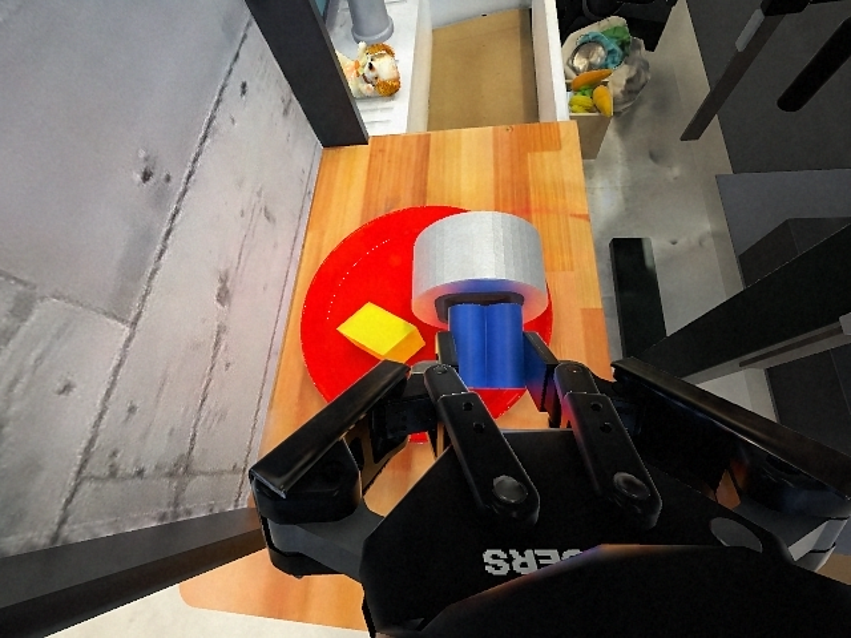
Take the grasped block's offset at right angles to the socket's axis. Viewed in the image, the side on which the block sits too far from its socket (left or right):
Right

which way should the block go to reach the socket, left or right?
left

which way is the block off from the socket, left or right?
right

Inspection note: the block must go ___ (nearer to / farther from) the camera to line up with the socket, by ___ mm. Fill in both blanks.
Farther from, 9.1 mm

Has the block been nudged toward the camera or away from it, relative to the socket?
Toward it

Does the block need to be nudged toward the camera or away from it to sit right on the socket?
Away from it

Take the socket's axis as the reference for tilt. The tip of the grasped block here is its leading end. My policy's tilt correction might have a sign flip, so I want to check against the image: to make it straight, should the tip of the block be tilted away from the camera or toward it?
The tip should be tilted away from the camera.

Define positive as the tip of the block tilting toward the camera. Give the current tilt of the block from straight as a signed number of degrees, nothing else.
9.4
